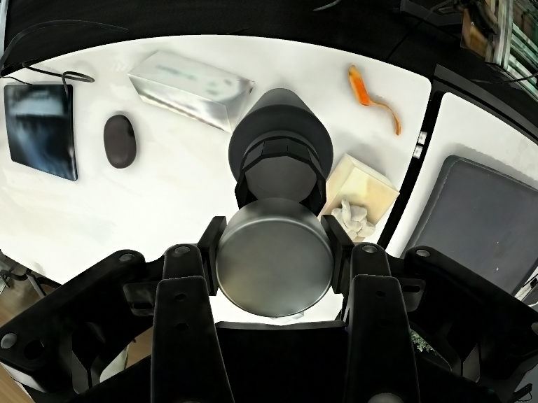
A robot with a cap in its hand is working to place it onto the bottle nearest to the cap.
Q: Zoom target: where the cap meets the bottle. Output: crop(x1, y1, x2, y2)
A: crop(170, 100, 410, 340)
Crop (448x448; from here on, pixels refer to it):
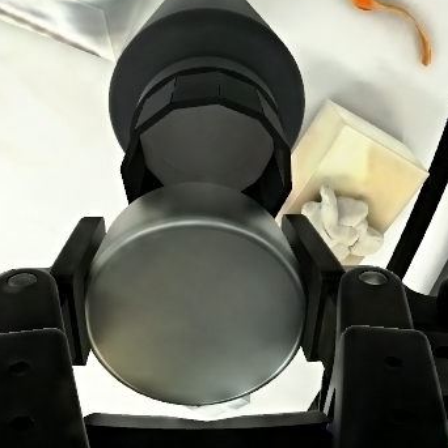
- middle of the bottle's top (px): (207, 179)
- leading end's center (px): (194, 275)
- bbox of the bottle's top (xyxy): [120, 97, 292, 248]
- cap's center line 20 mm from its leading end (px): (194, 316)
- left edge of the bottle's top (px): (120, 178)
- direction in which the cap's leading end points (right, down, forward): [0.03, -0.27, 0.96]
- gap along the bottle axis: 11.2 mm
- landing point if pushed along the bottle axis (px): (195, 248)
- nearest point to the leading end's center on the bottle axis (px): (207, 202)
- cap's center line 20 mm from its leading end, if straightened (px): (192, 333)
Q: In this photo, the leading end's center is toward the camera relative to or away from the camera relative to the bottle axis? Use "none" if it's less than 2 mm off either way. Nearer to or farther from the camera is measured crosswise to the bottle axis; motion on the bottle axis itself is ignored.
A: away
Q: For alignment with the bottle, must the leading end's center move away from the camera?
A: no
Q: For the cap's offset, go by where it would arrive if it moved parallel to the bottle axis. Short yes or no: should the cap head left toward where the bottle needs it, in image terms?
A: No
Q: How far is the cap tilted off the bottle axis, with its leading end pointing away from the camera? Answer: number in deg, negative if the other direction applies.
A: 14
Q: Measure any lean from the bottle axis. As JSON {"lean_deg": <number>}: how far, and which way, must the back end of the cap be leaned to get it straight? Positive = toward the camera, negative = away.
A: {"lean_deg": -14}
